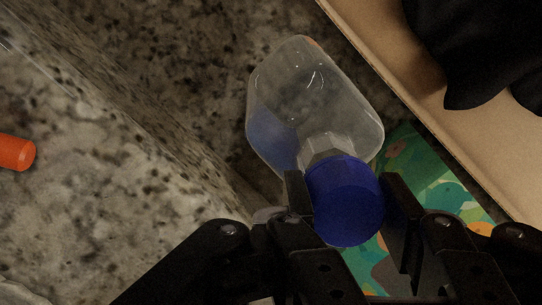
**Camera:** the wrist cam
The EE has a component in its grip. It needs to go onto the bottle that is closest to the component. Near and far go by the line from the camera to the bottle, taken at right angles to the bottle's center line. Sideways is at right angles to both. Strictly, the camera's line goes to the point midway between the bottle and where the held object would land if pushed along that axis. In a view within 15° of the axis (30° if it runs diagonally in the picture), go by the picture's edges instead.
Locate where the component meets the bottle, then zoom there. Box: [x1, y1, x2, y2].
[260, 90, 400, 230]
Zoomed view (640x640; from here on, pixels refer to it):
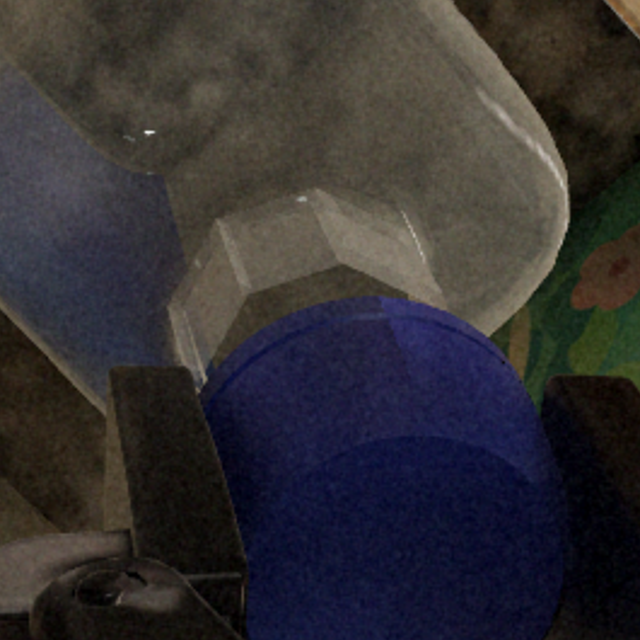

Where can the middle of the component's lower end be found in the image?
(354, 461)

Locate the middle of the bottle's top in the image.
(327, 383)

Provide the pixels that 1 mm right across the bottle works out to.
11.1

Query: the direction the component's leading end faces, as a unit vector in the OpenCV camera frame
[-0.03, -0.35, 0.94]

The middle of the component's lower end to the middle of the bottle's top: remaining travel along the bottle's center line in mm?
9 mm

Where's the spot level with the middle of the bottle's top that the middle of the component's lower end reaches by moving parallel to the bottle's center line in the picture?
(337, 418)

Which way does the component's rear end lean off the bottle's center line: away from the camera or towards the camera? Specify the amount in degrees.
towards, 0.6°

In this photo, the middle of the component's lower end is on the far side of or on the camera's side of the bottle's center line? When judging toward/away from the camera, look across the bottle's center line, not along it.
far side

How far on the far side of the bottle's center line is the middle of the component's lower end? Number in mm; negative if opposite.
4
